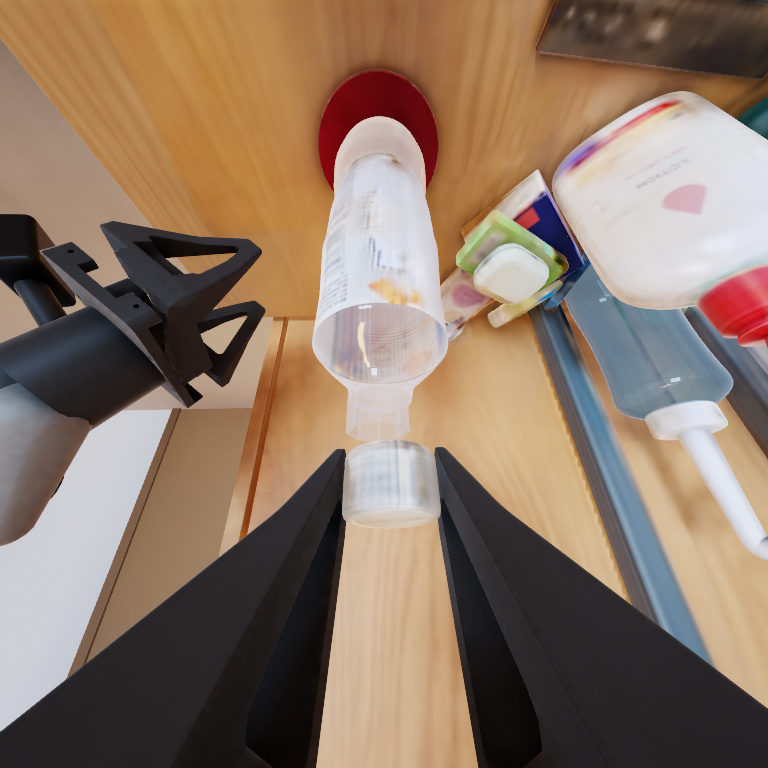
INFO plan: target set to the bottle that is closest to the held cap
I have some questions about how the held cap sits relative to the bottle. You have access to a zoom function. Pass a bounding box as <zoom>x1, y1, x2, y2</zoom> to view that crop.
<zoom>300, 370, 500, 570</zoom>
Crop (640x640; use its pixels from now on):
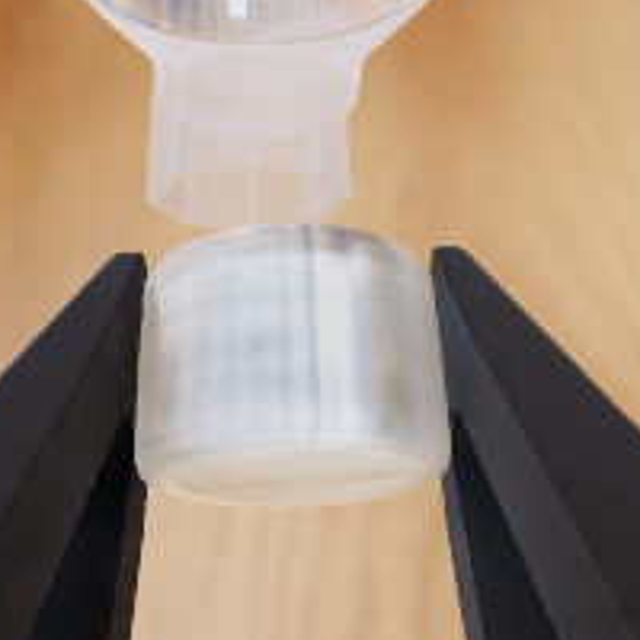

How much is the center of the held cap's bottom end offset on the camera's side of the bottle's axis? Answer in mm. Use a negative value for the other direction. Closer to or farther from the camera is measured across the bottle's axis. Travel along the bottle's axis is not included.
9

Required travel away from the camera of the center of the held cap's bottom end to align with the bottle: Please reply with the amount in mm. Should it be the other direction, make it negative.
9

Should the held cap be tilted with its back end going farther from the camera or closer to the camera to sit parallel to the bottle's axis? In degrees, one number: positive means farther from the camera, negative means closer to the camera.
8
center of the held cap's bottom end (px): (287, 276)
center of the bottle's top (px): (247, 200)
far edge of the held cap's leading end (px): (285, 322)
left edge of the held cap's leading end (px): (156, 277)
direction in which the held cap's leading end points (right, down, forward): [-0.01, -0.80, 0.60]
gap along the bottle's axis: 11 mm
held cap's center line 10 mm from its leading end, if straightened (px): (289, 378)
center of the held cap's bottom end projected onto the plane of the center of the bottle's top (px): (285, 173)
